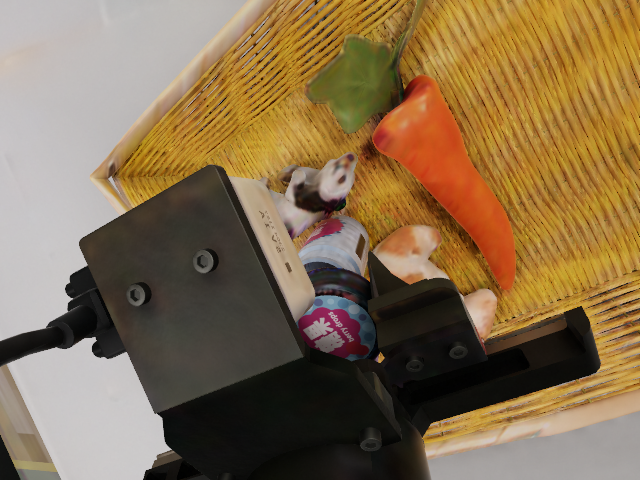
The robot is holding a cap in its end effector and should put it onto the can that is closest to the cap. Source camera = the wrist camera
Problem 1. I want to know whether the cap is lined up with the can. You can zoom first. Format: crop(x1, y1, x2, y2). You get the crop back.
crop(250, 180, 470, 400)
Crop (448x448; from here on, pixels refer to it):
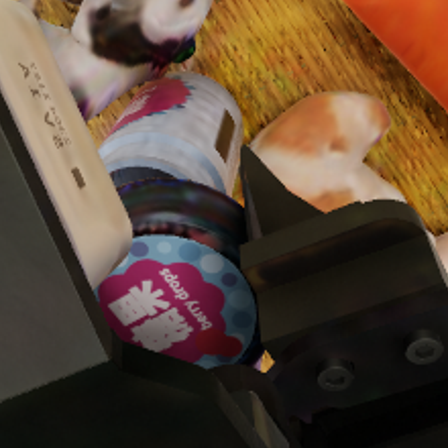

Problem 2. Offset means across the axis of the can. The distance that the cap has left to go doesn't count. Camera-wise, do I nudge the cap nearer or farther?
farther

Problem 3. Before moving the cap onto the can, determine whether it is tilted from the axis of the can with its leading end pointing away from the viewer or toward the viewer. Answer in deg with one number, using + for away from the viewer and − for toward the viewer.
0
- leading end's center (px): [168, 269]
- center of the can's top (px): [143, 224]
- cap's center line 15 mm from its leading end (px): [163, 308]
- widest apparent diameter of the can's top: 142 px
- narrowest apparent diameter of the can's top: 123 px
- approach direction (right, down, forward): [0.20, -0.35, 0.91]
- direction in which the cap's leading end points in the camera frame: [0.09, -0.39, 0.92]
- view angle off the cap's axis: 34°
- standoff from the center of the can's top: 32 mm
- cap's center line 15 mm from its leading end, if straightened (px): [156, 305]
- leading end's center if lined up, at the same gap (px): [116, 288]
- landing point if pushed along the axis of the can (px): [188, 207]
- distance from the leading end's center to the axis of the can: 14 mm
